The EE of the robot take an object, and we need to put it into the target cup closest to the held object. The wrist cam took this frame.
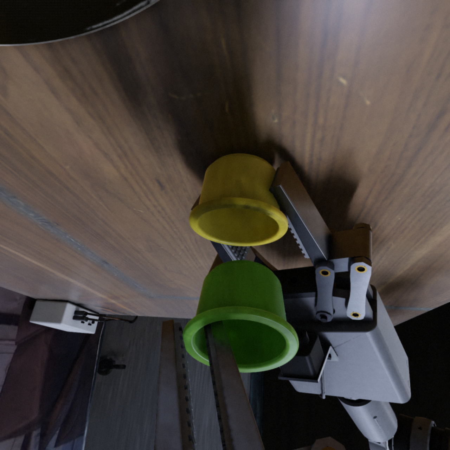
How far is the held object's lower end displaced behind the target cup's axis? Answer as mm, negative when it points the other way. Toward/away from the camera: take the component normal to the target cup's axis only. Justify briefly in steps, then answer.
Leading end at (242, 283), target cup at (237, 227)
Gap along the axis ≈ 31.5 mm
Pushed straight in, it lands at (244, 228)
Its miss has a component of 0.0 px toward the viewer
Scale that way ≈ 0.76 px/mm
Offset = 0.0 / 0.76 = 0.0 mm
Answer: 0.0
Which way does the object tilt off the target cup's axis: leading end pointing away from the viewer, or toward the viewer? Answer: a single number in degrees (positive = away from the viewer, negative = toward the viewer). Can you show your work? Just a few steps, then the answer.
If it were straight, the object would be seen about 75° from end-on
It's seen about 51° from end-on
Its tail end leans 75 - 51 = 24° toward the viewer, so its leading end points away from the viewer
Answer: 24
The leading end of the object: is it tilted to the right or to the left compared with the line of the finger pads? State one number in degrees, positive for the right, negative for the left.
15
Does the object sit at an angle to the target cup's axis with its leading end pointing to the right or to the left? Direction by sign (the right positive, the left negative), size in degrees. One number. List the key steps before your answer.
Leading end at (242, 283)
30 mm back along its center line: (239, 337)
If it were straight, that would be at (239, 345)
The difference has a component of 0.1 px to the right
At about 2.19 px/mm, that's 0.1 / 2.19 = 0.0 mm
Its tail end leans asin(0.0 / 30) = 0° that way
Answer: 0
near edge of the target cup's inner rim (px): (238, 208)
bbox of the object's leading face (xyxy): [206, 259, 277, 304]
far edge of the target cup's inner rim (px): (237, 243)
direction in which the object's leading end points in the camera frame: [0.07, -0.65, 0.75]
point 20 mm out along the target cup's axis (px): (235, 262)
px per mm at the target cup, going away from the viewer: 0.8
